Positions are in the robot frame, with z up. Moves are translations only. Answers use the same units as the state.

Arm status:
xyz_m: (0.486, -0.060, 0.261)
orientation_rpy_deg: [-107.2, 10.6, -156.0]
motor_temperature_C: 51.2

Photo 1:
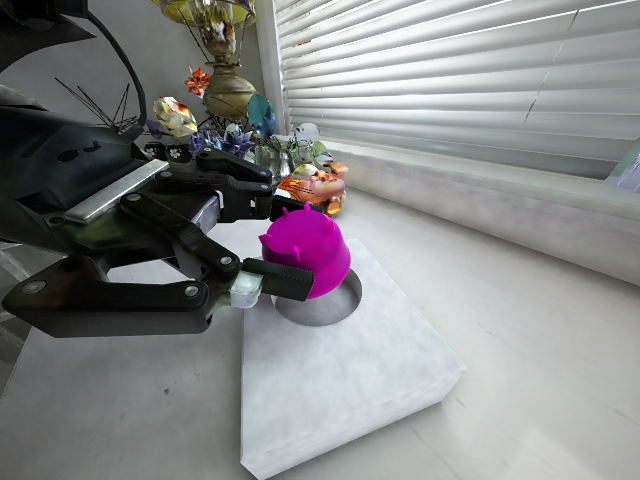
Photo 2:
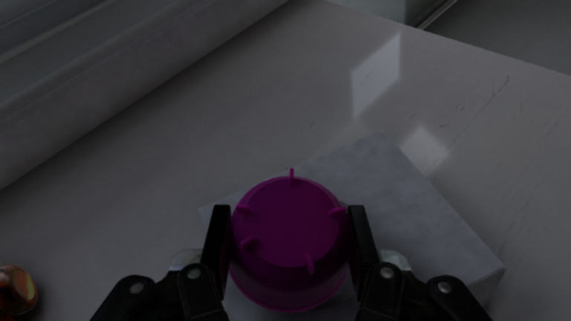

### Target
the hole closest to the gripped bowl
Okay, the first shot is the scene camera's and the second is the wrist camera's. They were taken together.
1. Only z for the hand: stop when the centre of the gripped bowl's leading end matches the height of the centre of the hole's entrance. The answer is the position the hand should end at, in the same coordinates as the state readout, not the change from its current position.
(0.486, -0.060, 0.247)
